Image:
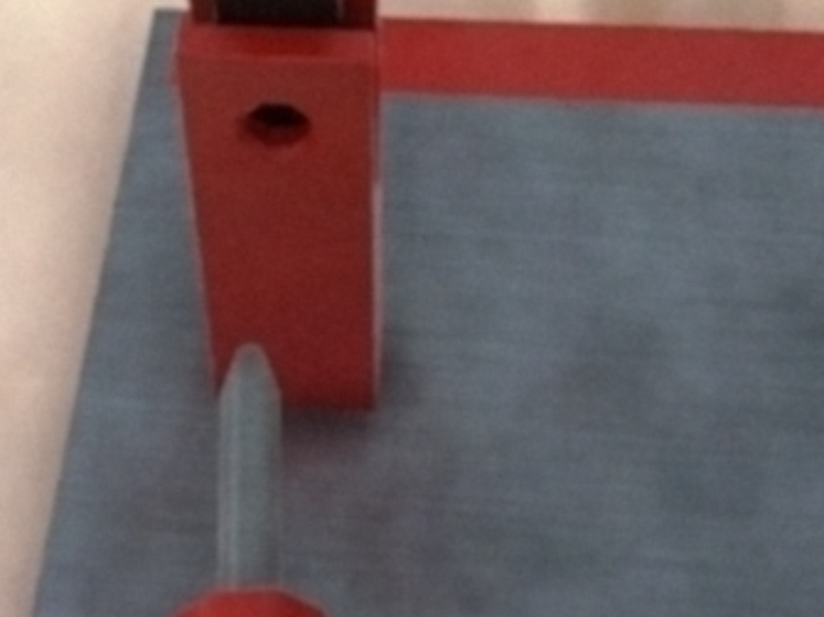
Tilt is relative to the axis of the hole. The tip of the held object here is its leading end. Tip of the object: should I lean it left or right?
Right.

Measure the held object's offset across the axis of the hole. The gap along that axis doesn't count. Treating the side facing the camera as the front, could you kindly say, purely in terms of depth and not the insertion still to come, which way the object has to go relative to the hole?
Toward the front

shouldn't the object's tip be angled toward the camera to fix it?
yes
